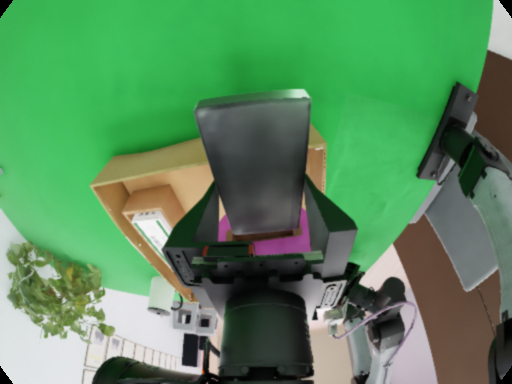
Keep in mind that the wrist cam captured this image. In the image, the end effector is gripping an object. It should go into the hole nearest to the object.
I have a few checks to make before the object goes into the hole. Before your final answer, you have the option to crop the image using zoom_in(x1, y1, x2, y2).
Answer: zoom_in(170, 50, 410, 290)
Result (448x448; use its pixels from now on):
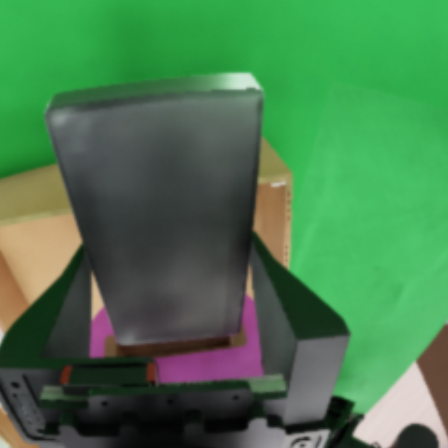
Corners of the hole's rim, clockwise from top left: x=116, y=336, x=230, y=321, x=235, y=344, x=116, y=360
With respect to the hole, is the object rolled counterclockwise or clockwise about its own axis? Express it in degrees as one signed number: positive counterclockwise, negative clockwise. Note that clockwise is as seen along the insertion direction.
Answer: -1
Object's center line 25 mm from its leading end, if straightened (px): x=173, y=305
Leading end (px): x=178, y=330
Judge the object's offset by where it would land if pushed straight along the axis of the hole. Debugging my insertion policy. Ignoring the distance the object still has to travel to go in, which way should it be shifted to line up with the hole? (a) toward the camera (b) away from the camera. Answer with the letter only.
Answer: b
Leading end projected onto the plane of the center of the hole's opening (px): x=181, y=346
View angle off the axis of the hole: 37 deg
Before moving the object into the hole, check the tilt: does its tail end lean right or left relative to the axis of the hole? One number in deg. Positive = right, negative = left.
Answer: 2
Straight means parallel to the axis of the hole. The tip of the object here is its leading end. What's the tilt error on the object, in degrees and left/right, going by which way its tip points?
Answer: 2° left
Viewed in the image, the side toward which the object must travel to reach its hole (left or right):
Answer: Left
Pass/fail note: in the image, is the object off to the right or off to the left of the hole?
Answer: Off to the right
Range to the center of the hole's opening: 27.7 cm
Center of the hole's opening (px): x=174, y=341
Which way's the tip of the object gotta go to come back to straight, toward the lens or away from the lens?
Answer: Toward
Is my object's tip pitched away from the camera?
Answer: Yes.
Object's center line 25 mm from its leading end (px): x=176, y=308
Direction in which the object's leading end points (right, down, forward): [0.09, 0.65, 0.75]
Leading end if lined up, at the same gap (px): x=170, y=324
